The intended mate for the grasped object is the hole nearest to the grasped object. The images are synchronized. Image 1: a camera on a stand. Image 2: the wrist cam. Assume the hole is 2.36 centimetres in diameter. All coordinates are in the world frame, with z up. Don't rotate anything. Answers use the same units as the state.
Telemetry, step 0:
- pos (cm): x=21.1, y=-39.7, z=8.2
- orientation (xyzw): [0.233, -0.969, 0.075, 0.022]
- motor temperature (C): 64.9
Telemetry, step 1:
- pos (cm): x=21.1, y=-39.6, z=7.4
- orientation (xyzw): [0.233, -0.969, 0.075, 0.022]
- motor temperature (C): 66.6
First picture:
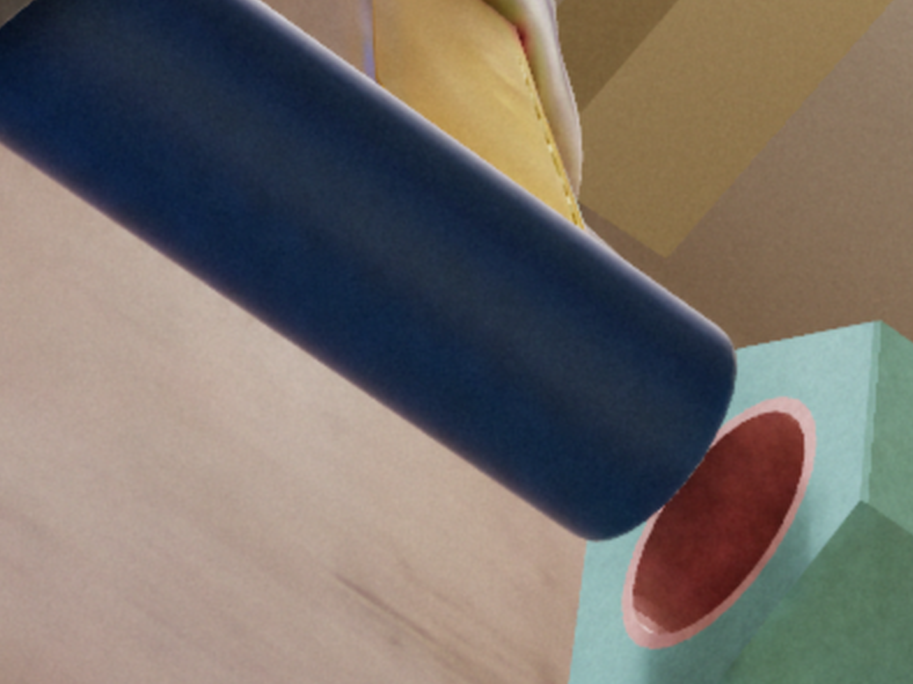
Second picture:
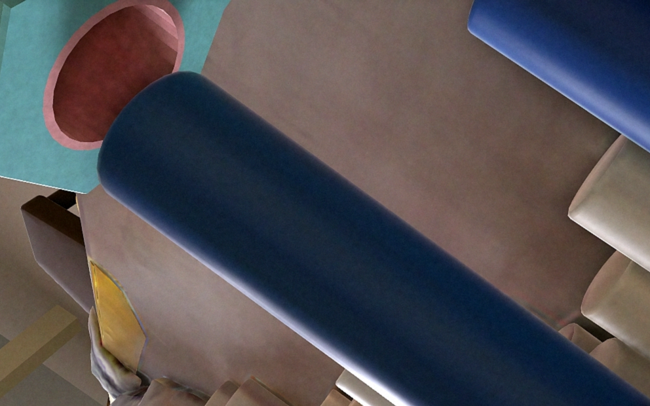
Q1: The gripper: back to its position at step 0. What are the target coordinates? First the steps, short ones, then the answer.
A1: Now at x=21.1, y=-39.6, z=7.4
Move by x=0.0, y=-0.1, z=0.8
x: 21.1 + 0.0 = 21.1
y: -39.6 - 0.1 = -39.7
z: 7.4 + 0.8 = 8.2
Final answer: x=21.1, y=-39.7, z=8.2
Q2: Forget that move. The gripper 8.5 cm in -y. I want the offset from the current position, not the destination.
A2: x=0.0, y=-8.5, z=0.0
